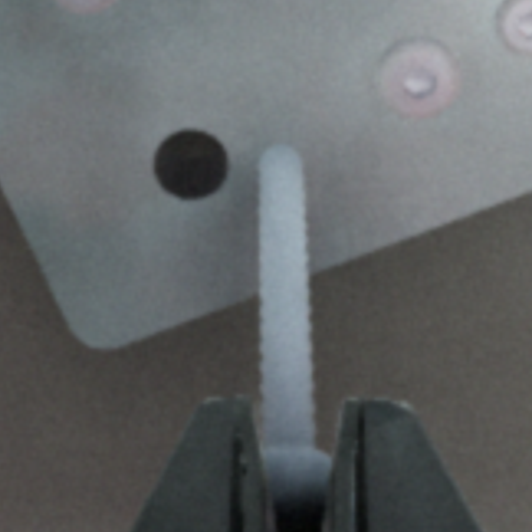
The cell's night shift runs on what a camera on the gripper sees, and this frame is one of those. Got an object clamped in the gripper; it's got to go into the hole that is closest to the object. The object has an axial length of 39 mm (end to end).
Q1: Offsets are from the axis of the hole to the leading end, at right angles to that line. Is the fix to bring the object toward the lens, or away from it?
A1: Away from the lens, 0.9 mm.
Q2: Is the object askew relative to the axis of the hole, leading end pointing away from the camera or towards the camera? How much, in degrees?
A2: 13 degrees towards
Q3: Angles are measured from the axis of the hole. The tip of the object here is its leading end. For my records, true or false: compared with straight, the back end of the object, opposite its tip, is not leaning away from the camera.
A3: False
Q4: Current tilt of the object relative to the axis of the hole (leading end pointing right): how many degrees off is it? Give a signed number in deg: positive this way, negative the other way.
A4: 1
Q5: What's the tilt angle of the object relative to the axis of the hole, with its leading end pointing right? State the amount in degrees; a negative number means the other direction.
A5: 1
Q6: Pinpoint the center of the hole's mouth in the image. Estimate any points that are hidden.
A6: (191, 165)
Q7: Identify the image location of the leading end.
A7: (280, 160)
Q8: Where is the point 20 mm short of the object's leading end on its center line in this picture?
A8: (285, 330)
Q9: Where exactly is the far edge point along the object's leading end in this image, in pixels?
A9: (280, 178)
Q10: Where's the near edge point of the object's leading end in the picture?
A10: (280, 141)
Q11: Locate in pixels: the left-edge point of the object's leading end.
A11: (258, 160)
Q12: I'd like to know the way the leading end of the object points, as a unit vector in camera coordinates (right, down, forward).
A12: [0.00, -0.44, 0.90]
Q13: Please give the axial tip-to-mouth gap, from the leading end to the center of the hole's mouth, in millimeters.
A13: 1.2
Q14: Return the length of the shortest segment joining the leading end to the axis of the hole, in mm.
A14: 7.1
